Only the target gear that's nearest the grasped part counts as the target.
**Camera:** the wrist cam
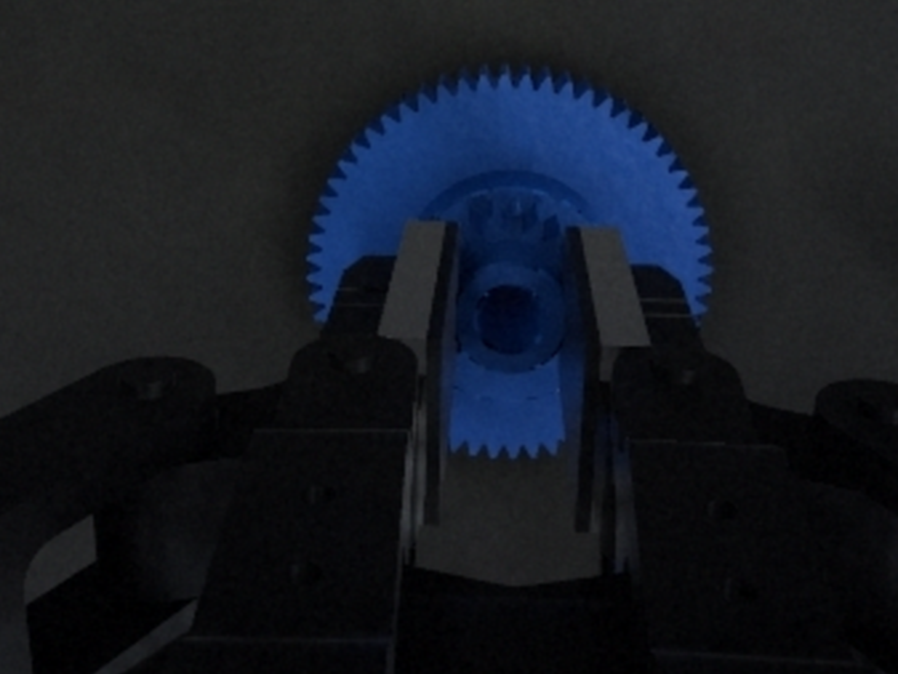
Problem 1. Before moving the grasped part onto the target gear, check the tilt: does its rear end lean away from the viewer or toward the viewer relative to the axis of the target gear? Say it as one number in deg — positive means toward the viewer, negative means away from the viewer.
1
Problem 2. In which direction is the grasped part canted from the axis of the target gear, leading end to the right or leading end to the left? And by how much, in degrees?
0°
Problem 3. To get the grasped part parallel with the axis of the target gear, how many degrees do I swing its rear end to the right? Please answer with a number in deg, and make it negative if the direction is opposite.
0
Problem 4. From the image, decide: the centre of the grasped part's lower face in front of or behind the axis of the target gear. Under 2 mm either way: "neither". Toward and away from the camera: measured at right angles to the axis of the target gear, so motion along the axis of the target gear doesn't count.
In front
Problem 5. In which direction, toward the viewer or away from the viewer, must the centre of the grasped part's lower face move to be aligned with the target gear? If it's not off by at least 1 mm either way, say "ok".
Away
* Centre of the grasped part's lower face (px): (507,271)
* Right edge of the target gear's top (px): (624,295)
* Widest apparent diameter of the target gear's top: 228 px
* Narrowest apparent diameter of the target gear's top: 214 px
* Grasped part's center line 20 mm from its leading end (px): (510,319)
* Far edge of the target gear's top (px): (512,403)
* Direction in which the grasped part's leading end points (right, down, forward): [0.00, -0.23, 0.97]
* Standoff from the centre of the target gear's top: 1 mm
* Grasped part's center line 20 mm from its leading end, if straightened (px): (509,322)
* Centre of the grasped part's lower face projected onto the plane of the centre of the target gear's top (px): (507,268)
